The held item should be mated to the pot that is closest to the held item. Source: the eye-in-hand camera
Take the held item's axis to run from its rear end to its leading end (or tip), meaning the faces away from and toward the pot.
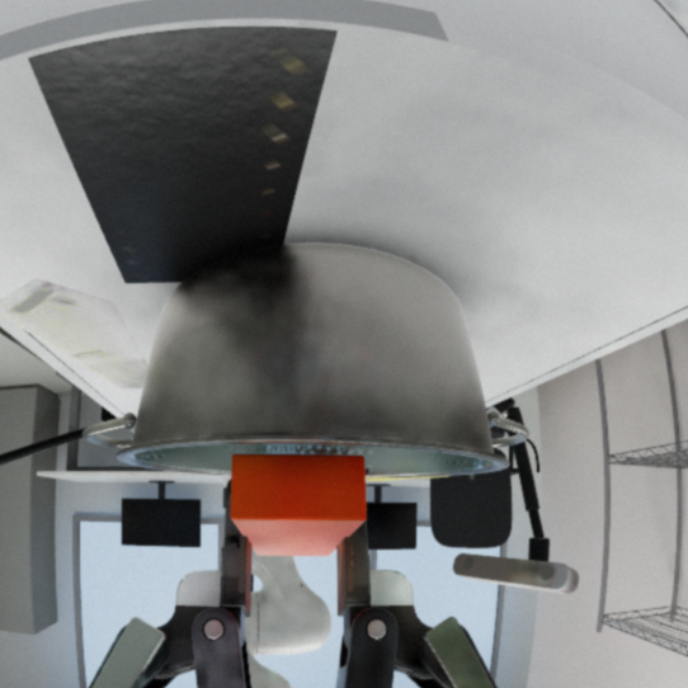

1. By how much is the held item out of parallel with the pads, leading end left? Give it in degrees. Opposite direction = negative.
-1
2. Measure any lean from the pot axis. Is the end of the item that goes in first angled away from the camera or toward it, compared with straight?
away
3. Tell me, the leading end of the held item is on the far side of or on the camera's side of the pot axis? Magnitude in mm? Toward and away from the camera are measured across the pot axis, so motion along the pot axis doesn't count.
Unclear from this view: somewhere between 10.0 mm to the camera's side and 8.0 mm to the far side. A closer look or another angle would help.
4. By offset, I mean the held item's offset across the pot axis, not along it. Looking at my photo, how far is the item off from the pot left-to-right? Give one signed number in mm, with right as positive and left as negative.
-5.5 mm
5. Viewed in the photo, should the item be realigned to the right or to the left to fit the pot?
Right
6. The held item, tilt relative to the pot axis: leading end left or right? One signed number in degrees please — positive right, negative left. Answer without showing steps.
-1
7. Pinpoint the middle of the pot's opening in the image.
(312, 465)
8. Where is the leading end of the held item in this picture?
(294, 496)
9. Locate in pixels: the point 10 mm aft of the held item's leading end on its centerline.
(294, 528)
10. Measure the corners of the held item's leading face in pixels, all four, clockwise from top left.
(231, 452), (364, 454), (328, 520), (256, 519)
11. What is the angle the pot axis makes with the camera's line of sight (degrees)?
85
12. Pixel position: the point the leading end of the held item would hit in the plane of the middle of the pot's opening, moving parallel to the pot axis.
(295, 463)
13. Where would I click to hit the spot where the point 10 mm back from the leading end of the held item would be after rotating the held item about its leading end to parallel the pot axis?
(294, 529)
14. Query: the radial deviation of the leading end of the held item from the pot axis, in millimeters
8.8
